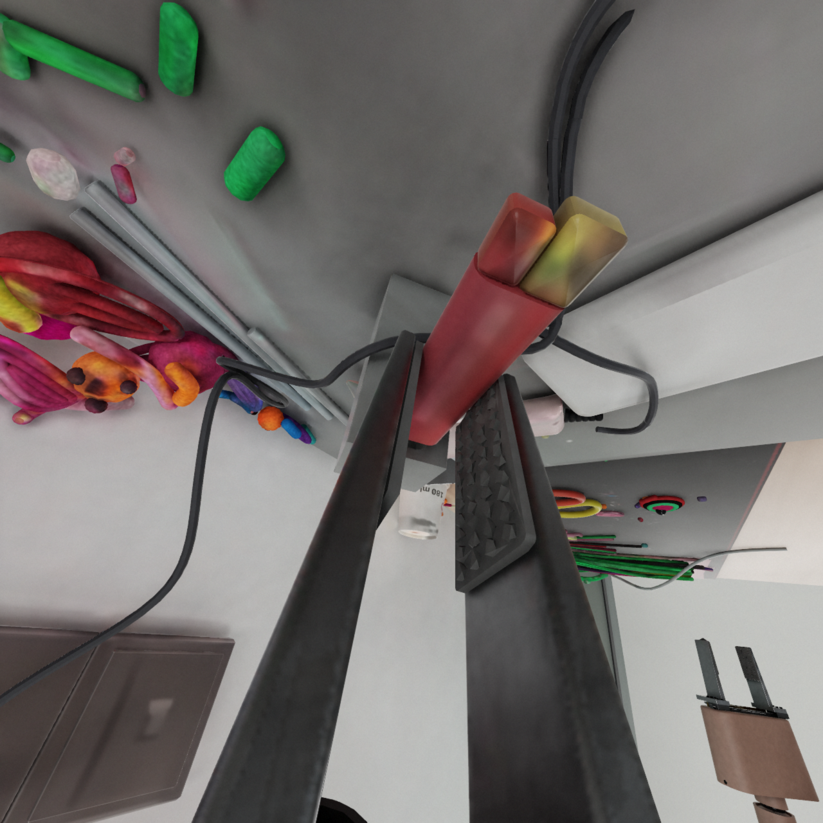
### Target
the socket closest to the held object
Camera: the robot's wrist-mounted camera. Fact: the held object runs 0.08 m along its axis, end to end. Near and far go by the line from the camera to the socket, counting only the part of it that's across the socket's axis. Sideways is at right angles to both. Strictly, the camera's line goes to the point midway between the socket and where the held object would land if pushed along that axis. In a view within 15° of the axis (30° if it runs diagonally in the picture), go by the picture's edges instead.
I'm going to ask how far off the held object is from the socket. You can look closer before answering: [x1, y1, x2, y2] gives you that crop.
[340, 280, 570, 510]
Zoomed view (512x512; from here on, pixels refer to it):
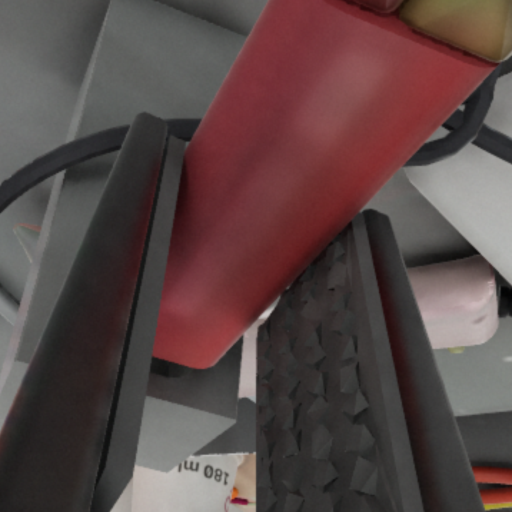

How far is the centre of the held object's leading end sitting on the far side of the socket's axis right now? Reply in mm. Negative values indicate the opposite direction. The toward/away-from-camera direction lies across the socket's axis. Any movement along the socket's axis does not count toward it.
0.0

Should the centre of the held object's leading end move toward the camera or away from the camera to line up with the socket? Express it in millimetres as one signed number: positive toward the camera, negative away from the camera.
0.0

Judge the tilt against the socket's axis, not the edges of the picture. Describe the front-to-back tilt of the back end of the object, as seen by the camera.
Leaning away from the camera

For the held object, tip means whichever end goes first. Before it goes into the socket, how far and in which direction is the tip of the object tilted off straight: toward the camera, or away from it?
3° toward the camera

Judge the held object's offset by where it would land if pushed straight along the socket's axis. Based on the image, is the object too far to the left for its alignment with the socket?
No

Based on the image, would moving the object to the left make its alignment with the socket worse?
No

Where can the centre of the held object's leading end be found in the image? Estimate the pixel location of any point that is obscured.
(159, 331)

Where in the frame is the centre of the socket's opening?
(134, 329)

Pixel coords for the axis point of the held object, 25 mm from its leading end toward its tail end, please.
(222, 246)

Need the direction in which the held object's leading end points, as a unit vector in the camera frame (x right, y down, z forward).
[-0.33, 0.49, 0.80]

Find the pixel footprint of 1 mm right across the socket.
6.0

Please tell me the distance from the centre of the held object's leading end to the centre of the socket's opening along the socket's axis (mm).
4.5

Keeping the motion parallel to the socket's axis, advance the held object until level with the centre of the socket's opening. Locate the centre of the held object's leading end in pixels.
(150, 342)

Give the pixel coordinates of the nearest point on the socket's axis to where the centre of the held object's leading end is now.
(142, 318)

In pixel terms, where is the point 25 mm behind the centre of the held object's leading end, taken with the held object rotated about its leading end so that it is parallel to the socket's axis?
(221, 254)
